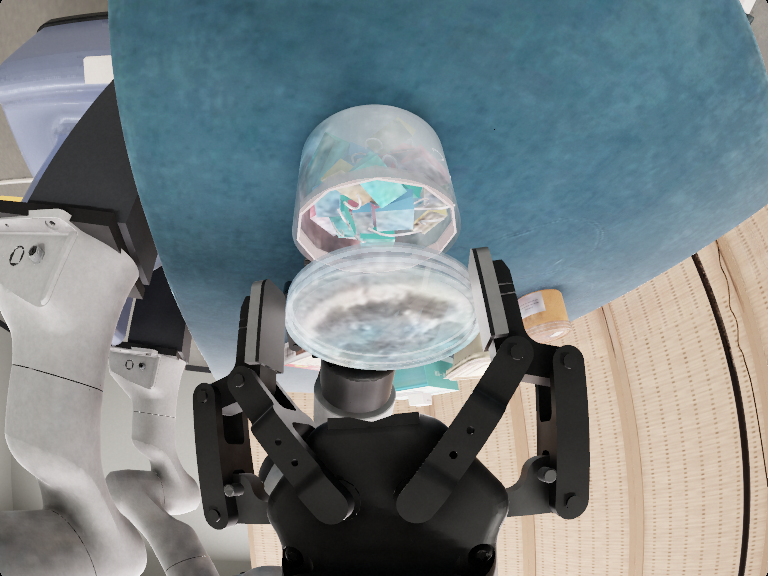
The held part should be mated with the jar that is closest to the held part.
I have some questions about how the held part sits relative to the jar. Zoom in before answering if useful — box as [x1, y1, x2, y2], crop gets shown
[270, 100, 540, 370]
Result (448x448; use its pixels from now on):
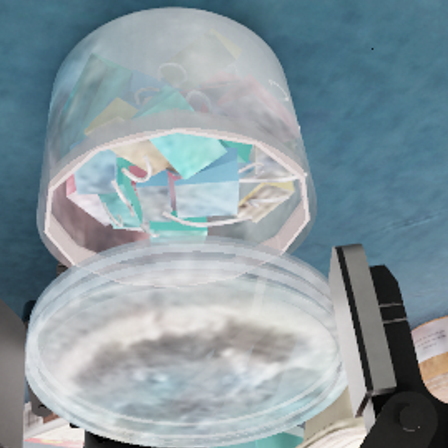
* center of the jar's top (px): (177, 224)
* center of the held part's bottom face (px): (189, 350)
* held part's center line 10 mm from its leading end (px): (190, 377)
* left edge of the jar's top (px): (46, 234)
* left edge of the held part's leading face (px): (34, 354)
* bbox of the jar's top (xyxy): [44, 131, 309, 286]
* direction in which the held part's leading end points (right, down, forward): [-0.02, -0.80, 0.60]
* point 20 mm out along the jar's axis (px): (180, 274)
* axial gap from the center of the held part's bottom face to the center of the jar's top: 45 mm
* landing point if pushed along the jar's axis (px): (181, 230)
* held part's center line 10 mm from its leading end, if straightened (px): (191, 380)
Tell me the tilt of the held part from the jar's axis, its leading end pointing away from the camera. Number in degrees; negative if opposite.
+12
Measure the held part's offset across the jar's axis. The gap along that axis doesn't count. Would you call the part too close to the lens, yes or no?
No
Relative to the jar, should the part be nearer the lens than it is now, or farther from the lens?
Nearer
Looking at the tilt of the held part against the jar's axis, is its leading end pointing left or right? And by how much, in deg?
right, 2 degrees
